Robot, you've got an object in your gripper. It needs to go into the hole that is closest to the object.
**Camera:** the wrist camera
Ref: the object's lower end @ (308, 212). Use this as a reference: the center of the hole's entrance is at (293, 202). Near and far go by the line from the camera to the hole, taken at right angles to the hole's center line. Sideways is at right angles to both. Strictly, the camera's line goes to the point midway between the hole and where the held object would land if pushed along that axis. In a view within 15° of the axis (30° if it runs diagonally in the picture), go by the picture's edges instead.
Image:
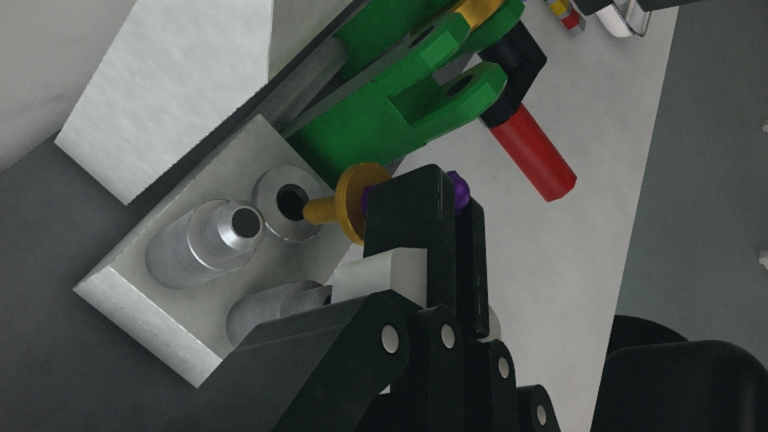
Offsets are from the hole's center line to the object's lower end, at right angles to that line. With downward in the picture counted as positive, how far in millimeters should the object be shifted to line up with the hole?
-5.0 mm
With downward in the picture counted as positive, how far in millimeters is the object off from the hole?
+5.0 mm
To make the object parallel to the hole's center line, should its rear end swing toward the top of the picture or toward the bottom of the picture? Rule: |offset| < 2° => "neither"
Up
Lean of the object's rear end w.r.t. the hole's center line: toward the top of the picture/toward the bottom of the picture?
Down
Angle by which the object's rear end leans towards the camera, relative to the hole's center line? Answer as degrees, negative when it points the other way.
-5
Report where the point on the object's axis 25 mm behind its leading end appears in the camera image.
(366, 204)
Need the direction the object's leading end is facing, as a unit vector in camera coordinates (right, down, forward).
[-0.76, 0.09, 0.65]
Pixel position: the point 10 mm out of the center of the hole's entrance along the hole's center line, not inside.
(310, 194)
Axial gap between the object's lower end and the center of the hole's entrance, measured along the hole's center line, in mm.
7.4 mm
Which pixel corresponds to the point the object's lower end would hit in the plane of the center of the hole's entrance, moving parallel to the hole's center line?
(296, 218)
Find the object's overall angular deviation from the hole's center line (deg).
13
